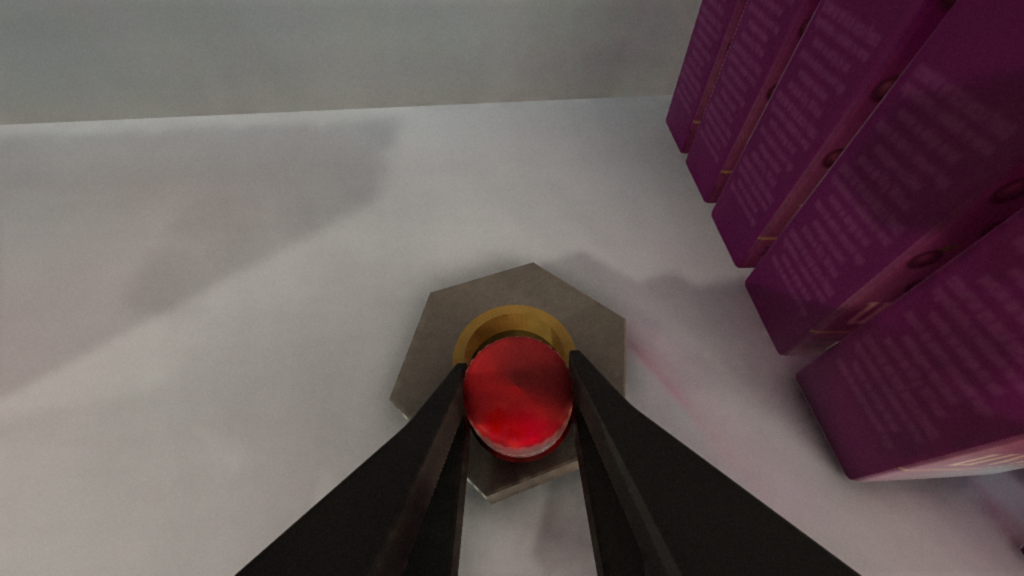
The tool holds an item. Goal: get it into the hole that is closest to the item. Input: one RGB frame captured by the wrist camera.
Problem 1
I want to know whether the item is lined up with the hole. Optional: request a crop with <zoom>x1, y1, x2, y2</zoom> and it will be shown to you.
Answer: <zoom>300, 116, 760, 576</zoom>
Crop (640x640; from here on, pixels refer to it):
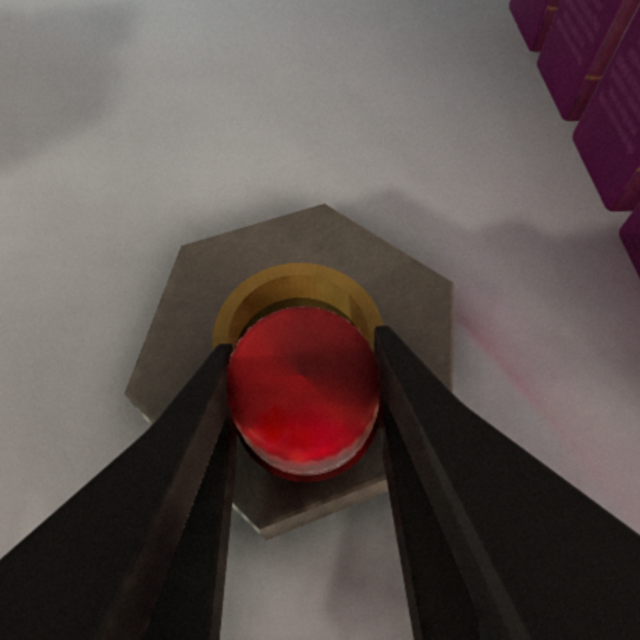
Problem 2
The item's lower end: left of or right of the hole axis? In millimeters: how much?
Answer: Right, 1.0 mm
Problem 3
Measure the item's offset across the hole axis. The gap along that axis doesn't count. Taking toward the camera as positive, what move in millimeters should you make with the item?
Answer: -20.1 mm
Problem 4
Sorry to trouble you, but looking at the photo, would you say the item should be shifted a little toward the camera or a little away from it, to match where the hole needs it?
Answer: away
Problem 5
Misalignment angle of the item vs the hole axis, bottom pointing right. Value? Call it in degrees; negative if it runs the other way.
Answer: +1
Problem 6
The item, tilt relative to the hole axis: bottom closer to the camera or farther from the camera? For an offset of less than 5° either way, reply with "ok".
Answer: Farther
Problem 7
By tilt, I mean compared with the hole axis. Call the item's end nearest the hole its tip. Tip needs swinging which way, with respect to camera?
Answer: Toward the camera.
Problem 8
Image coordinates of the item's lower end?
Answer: [306, 401]
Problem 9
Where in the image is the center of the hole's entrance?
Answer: [298, 334]
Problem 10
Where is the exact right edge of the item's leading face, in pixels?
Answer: [379, 397]
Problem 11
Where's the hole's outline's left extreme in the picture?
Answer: [228, 338]
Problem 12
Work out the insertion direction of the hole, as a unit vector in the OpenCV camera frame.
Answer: [0.03, 0.59, 0.80]
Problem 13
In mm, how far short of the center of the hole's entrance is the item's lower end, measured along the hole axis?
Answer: 7.1 mm
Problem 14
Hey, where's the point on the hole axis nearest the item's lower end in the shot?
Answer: [297, 321]
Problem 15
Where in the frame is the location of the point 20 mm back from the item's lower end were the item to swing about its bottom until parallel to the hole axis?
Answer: [304, 365]
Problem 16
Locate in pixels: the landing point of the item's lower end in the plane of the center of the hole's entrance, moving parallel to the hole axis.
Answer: [306, 412]
